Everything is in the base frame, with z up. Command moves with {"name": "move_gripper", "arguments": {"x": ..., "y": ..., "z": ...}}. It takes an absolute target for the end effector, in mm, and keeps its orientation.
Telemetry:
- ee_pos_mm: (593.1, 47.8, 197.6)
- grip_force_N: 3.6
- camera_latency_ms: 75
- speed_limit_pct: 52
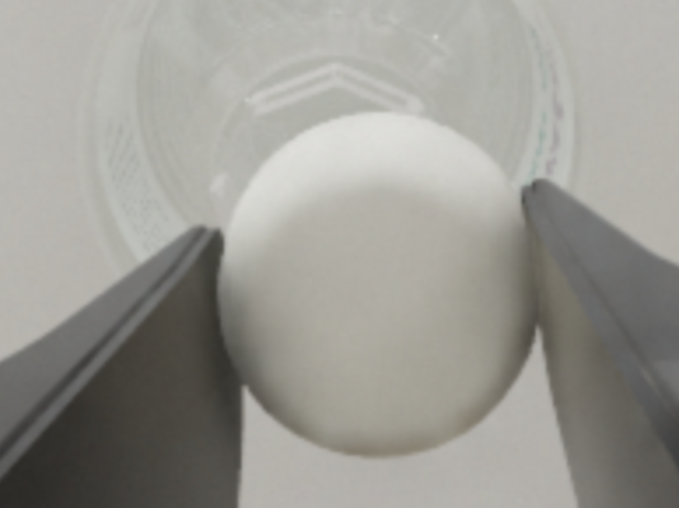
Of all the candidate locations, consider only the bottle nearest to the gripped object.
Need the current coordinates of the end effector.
(593.1, 47.8, 197.6)
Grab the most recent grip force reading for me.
3.6 N
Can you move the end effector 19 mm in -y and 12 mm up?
{"name": "move_gripper", "arguments": {"x": 593.1, "y": 28.8, "z": 209.6}}
